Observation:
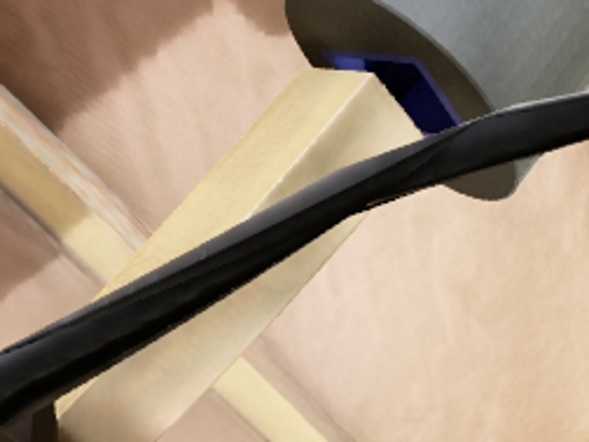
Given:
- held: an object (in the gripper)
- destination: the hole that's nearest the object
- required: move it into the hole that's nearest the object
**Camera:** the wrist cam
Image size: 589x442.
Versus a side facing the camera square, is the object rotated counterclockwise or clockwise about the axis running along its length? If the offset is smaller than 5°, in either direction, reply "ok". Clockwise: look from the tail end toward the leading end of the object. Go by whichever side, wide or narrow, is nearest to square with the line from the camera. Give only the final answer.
clockwise
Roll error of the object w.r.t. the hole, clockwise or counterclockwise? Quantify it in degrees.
counterclockwise, 2°
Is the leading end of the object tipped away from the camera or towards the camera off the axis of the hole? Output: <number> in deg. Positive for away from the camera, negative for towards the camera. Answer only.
-1
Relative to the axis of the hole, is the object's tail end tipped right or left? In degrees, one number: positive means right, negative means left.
1
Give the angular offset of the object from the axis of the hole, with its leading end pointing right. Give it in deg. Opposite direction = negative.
-1
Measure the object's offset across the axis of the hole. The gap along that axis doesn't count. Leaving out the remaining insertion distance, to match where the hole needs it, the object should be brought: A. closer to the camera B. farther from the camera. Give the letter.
A
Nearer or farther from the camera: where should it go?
nearer
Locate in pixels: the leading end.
(362, 101)
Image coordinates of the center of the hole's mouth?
(395, 96)
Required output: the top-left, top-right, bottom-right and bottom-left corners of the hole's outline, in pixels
(329, 56), (414, 64), (468, 143), (380, 121)
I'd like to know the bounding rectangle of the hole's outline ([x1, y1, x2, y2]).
[329, 56, 468, 143]
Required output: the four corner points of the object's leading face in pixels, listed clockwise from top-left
(302, 66), (373, 70), (429, 142), (353, 124)
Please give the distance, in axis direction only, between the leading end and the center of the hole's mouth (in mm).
6 mm
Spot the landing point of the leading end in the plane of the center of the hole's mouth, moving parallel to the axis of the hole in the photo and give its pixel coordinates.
(377, 84)
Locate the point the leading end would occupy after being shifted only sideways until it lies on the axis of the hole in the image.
(380, 113)
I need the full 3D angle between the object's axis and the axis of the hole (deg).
1°
